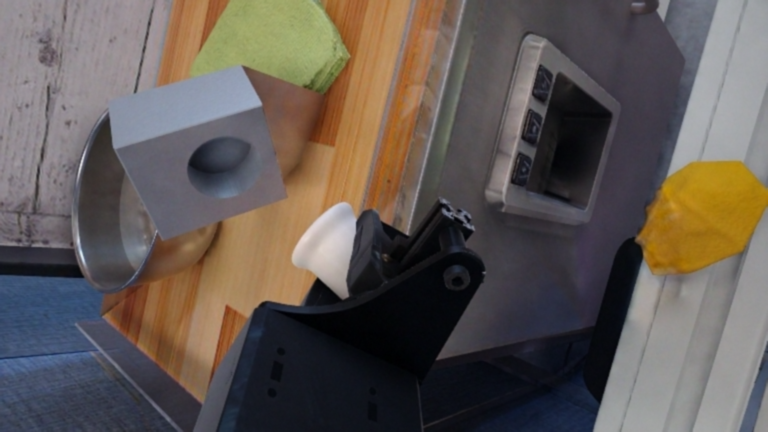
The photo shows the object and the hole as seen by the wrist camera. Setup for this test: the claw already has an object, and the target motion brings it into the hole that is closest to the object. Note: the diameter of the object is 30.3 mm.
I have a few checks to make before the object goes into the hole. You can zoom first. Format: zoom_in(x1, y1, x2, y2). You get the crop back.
zoom_in(120, 30, 450, 360)
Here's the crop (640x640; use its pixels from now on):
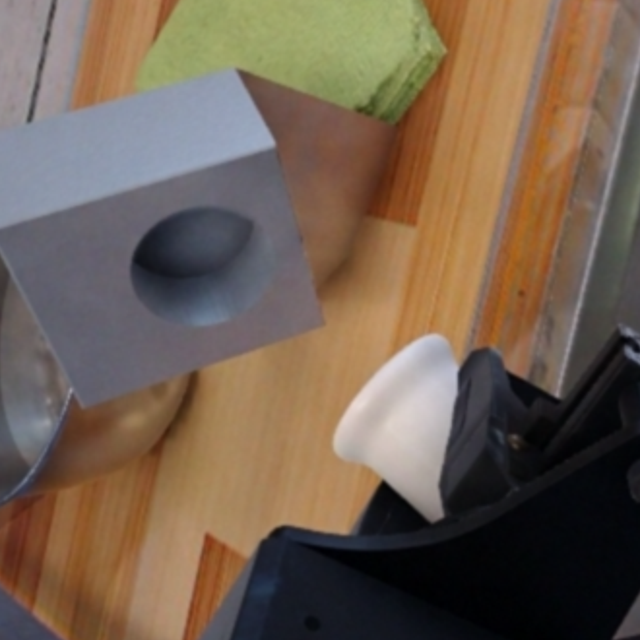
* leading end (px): (386, 391)
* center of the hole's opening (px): (204, 268)
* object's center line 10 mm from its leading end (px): (424, 425)
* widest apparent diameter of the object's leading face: 158 px
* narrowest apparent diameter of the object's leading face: 42 px
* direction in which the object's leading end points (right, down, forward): [-0.75, -0.64, 0.20]
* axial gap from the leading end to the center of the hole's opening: 53.2 mm
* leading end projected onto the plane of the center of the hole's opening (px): (311, 247)
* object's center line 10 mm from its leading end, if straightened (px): (404, 425)

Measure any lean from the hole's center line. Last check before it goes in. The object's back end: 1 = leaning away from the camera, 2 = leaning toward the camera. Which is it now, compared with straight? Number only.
1

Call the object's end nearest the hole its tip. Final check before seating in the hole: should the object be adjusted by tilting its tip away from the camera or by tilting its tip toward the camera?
It should be adjusted by tilting its tip 28° away from the camera.

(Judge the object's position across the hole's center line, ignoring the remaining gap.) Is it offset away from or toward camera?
Away

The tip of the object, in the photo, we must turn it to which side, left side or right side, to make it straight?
right

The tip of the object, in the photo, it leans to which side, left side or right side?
left
